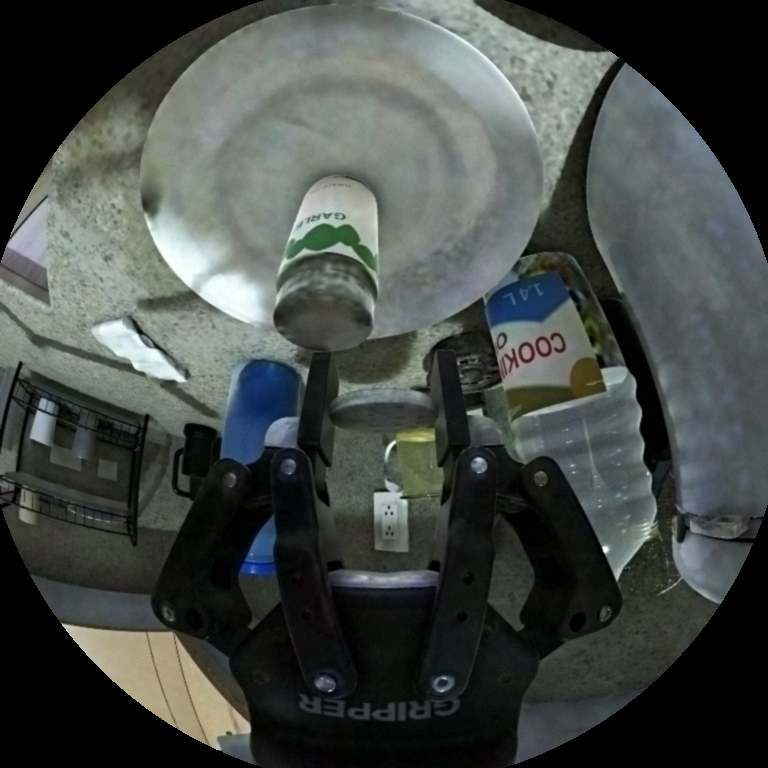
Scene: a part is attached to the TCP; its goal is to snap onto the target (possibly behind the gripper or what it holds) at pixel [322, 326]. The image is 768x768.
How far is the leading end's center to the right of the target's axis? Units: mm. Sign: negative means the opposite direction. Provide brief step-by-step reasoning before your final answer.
Leading end at (383, 408), target at (322, 326)
Gap along the axis ≈ 33.2 mm
Pushed straight on, it lands at (381, 330)
Its miss has a component of 59.1 px right
Scale that way ≈ 2.47 px/mm
Offset = 59.1 / 2.47 = 23.9 mm
Final answer: 23.9
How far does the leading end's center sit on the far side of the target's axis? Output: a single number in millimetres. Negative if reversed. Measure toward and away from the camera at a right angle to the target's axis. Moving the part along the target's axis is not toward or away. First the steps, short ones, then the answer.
Leading end at (383, 408), target at (322, 326)
Gap along the axis ≈ 33.2 mm
Pushed straight on, it lands at (381, 330)
Its miss has a component of 2.1 px to the far side
Scale that way ≈ 1.43 px/mm
Offset = 2.1 / 1.43 = 1.5 mm
Final answer: 1.5
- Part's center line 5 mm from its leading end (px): (383, 421)
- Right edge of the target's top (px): (373, 328)
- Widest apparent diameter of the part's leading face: 110 px
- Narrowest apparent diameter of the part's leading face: 37 px
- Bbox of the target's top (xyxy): [272, 292, 373, 352]
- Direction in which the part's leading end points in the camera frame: [-0.01, -0.91, 0.41]
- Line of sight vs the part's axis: 71°
